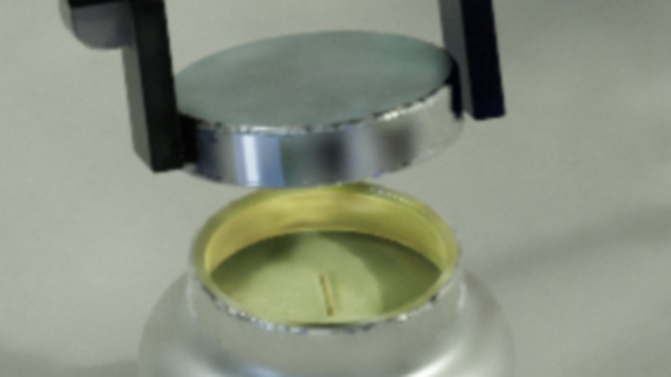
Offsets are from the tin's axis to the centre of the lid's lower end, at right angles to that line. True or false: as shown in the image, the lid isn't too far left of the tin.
False
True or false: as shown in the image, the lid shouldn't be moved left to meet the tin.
True
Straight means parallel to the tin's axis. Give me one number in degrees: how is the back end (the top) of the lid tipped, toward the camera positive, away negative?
-13°
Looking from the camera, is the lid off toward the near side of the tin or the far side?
Far side
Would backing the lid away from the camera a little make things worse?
Yes
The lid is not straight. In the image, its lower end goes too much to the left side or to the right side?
right
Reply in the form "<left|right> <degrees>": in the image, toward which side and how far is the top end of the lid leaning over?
left 5
